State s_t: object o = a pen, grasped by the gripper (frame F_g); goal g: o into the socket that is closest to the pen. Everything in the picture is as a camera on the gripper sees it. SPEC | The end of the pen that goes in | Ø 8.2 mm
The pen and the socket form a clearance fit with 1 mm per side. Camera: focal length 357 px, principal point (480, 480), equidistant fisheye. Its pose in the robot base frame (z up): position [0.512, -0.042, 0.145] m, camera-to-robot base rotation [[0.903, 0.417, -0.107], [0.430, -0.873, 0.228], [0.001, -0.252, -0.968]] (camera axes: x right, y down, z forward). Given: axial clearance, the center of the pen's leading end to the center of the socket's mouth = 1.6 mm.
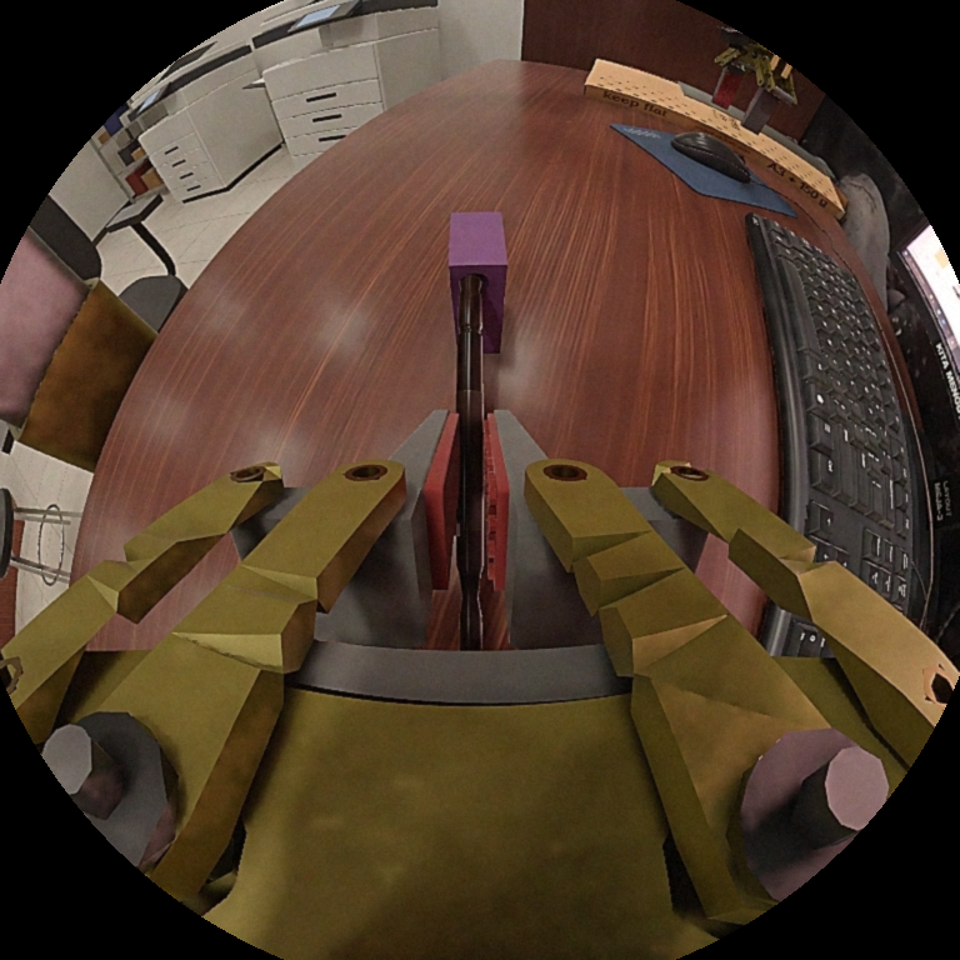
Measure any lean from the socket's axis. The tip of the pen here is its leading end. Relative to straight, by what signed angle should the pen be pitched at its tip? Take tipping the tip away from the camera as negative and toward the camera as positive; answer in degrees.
-13°
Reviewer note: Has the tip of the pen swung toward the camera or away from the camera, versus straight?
The tip has swung 13° toward the camera.
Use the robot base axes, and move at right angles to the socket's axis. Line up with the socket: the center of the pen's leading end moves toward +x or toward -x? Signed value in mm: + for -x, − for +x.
-2
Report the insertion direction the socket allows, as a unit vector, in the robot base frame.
[-0.45, 0.89, 0.00]
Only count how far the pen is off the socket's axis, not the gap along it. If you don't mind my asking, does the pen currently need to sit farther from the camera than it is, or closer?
farther
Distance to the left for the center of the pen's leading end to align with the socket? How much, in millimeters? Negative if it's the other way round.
-2
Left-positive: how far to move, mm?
-2 mm
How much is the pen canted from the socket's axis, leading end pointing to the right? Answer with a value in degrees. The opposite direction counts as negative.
1
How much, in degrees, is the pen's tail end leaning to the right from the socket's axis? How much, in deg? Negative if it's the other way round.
-1
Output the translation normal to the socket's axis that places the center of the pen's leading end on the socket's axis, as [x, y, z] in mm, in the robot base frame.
[1.7, 0.9, -3.1]
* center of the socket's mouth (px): (475, 282)
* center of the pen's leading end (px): (470, 279)
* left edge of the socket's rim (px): (461, 283)
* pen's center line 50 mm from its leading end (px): (469, 410)
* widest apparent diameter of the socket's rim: 27 px
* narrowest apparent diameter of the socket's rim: 19 px
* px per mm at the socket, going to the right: 2.7
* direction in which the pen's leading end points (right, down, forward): [0.00, -1.00, 0.02]
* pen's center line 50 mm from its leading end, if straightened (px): (472, 397)
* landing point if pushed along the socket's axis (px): (470, 277)
